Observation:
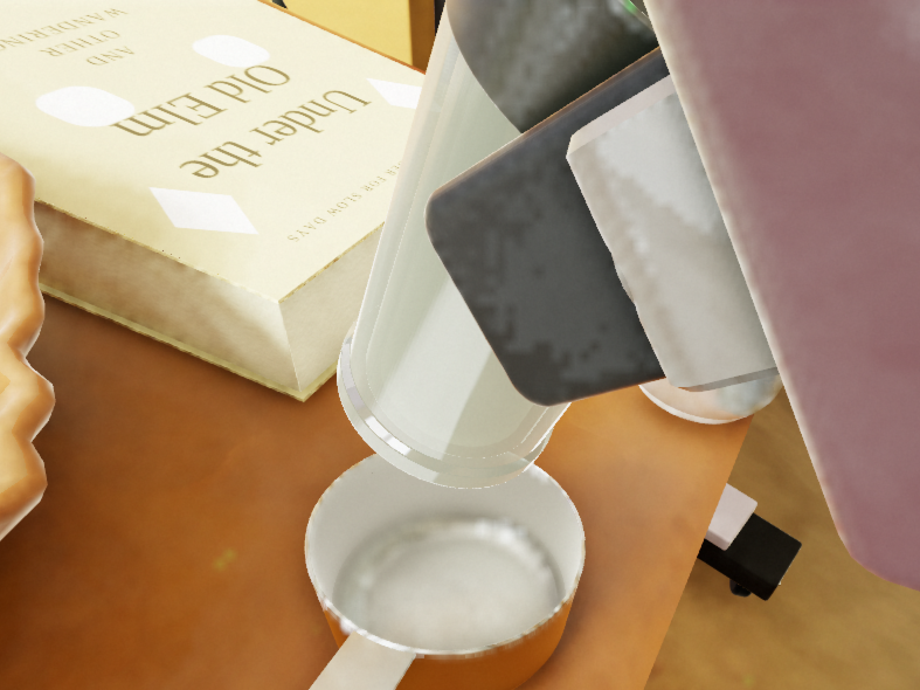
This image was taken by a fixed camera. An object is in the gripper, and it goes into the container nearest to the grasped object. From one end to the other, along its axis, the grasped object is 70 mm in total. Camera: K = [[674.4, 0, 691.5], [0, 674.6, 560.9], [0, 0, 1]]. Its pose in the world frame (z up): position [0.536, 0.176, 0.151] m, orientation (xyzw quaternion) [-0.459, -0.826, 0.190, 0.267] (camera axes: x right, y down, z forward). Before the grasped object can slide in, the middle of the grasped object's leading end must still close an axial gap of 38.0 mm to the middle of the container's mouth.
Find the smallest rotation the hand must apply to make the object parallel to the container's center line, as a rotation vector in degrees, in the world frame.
[20, 1, 0]
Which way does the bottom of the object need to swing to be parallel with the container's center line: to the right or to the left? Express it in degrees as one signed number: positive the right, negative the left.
15.9
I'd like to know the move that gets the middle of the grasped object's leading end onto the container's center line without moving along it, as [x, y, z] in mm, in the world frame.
[0.0, 0.2, 0.0]
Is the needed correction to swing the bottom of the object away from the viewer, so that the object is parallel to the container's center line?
No
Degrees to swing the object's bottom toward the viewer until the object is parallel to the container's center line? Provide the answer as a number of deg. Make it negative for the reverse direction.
12.3
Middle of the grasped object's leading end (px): (450, 398)
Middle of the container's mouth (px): (453, 535)
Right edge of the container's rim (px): (580, 535)
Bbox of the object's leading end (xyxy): [336, 311, 546, 489]
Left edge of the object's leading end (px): (336, 373)
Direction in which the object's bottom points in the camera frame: [-0.55, 0.36, 0.75]
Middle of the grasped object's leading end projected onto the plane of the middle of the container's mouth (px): (452, 535)
